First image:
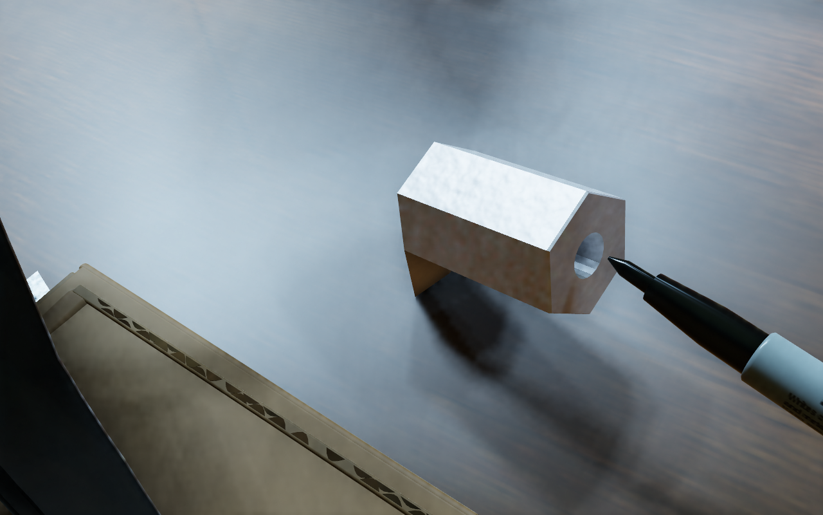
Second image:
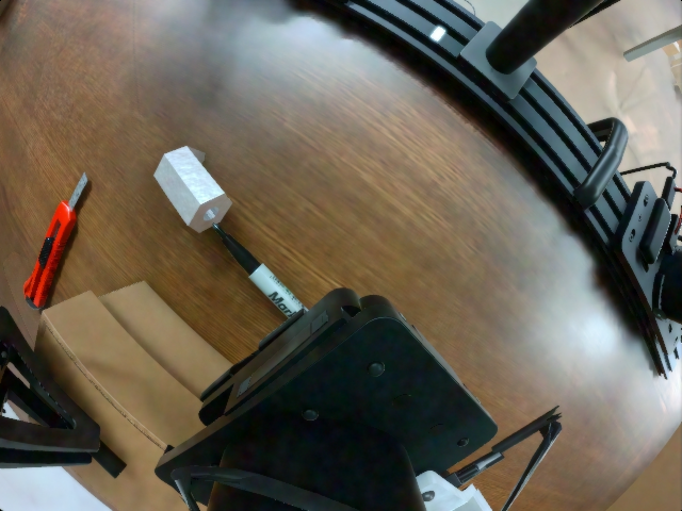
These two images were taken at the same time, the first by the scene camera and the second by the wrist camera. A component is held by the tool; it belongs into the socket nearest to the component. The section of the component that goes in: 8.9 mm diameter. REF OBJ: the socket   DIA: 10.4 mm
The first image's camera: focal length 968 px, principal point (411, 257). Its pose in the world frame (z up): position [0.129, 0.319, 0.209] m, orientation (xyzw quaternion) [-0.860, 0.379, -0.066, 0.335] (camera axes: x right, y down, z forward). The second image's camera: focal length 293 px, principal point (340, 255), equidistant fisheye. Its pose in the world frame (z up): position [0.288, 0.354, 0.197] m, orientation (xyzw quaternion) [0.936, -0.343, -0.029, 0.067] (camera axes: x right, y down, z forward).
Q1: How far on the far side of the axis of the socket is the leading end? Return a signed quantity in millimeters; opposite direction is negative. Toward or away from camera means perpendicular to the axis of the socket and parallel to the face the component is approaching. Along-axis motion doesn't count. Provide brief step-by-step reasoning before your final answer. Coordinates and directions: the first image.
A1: The first image: leading end at (608, 257), socket at (589, 255)
The second image: leading end at (212, 223), socket at (211, 213)
Let g be the gap along the axis, d the offset away from the first image's camera, and s the offset downward in the first image
s ≈ -1.0 mm
In the first image it looks 3.8 mm out along the axis: 0.86 g + 0.51 d = 3.8
In the second image it looks -2.4 mm across the axis (right is positive): 0.84 d - 0.54 s = -2.4
Solving: g = 6.5 mm, d = -3.5 mm
=> -3.5
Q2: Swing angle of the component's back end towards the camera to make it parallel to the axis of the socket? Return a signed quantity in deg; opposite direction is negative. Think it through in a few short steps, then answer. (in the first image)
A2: If it were straight, the component would be seen about 60° from end-on
It's seen about 73° from end-on
Its back end leans 73 - 60 = 13° further from the camera, so its leading end points nearer to the camera
=> 13
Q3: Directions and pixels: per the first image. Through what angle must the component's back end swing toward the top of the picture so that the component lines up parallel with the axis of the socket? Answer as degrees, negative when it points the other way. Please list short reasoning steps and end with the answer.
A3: Leading end at (608, 257)
30 mm back along its center line: (734, 340)
If it were straight, that would be at (741, 307)
The difference has a component of 34.5 px toward the bottom of the picture
At about 5.27 px/mm, that's 34.5 / 5.27 = 6.5 mm
Its back end leans asin(6.5 / 30) = 13° that way, so its leading end points toward the top of the picture
=> 13
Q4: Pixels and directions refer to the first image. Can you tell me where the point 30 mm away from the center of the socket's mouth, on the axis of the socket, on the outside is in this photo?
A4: (715, 303)
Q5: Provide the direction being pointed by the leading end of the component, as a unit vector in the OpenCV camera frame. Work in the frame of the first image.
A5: [-0.72, -0.53, 0.45]
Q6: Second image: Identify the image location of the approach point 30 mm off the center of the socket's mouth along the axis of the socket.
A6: (242, 252)
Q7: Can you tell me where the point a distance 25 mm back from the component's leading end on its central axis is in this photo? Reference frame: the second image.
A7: (243, 256)
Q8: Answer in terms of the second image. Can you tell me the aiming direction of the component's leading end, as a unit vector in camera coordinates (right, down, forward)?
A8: [-0.66, -0.73, -0.19]
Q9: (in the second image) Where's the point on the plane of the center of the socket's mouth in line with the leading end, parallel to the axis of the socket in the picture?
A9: (206, 214)
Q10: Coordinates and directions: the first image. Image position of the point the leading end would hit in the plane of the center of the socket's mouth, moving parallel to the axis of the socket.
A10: (583, 248)
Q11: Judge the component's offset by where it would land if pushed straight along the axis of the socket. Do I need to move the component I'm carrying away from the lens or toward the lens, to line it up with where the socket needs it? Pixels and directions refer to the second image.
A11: I need to move it away from the lens.
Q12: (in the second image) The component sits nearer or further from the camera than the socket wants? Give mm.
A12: Nearer, 2.7 mm.
